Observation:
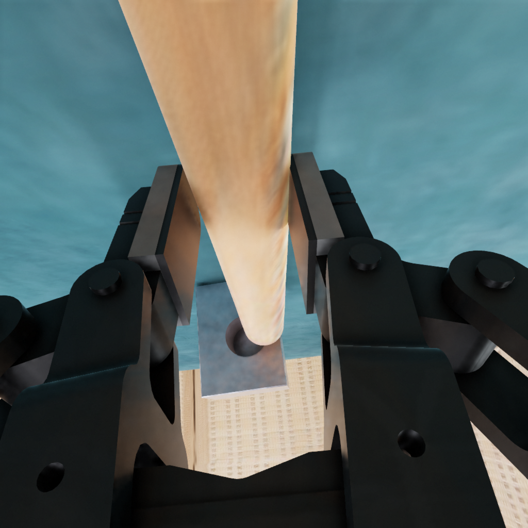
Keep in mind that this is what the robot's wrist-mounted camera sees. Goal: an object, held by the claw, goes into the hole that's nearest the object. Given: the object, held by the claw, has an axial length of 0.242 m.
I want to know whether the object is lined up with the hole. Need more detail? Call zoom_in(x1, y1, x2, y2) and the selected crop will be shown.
zoom_in(200, 280, 330, 410)
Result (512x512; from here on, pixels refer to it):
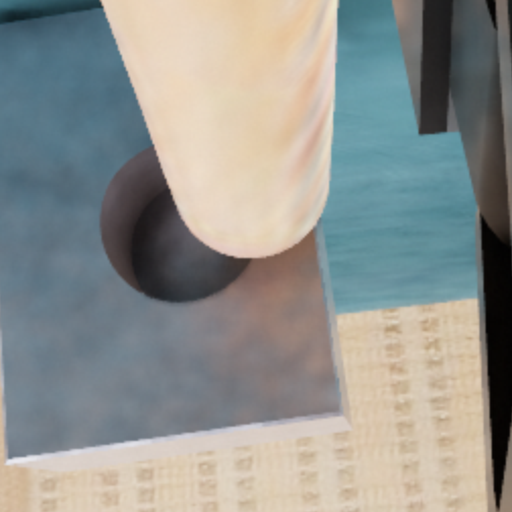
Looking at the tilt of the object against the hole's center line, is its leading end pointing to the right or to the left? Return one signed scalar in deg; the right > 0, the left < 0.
-4
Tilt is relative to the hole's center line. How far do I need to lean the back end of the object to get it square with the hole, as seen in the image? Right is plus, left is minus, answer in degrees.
-4°
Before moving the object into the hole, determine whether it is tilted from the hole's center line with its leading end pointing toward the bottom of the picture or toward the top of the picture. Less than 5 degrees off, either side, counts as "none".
none
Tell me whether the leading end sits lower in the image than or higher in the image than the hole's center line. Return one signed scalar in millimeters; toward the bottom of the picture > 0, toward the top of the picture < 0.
-5.3
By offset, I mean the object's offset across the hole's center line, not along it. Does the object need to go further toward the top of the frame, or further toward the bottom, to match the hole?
Further toward the bottom
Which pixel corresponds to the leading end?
(251, 181)
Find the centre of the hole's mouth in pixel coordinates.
(181, 217)
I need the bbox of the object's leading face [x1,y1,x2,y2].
[174, 109, 328, 259]
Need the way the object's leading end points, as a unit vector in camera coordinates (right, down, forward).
[0.04, 0.41, 0.91]
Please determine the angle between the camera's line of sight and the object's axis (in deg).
14 degrees
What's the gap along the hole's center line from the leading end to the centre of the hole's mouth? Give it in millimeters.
Can't tell exactly from nearly end-on: probably 0 to 7 mm. A look from the side would help.
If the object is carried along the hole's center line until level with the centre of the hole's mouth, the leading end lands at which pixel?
(252, 184)
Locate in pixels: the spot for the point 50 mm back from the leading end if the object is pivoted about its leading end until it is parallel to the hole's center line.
(212, 98)
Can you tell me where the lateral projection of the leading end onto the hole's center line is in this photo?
(179, 214)
